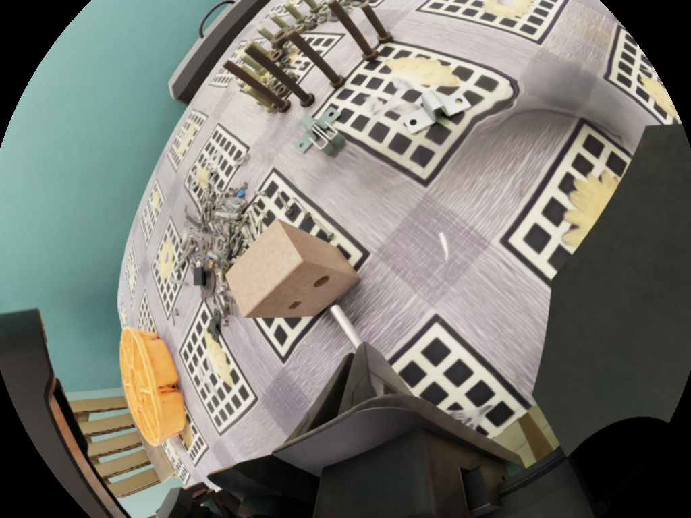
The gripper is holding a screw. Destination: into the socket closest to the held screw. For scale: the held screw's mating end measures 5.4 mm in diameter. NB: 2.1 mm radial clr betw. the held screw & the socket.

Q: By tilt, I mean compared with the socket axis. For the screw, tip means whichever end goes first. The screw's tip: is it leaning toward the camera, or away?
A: away

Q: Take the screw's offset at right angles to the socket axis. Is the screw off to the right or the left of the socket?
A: It's off to the left.

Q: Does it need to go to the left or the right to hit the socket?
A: right
